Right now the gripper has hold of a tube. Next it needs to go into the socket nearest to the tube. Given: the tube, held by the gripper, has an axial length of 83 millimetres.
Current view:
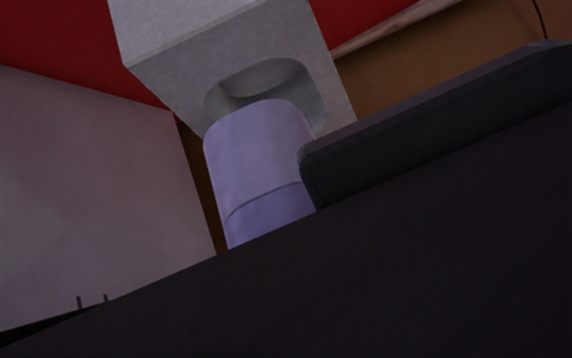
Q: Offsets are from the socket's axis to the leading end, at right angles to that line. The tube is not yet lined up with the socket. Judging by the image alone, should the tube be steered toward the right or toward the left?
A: Toward the right

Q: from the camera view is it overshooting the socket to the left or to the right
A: to the left

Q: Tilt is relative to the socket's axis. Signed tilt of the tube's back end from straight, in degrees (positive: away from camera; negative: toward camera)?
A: -10°

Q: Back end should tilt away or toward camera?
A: away
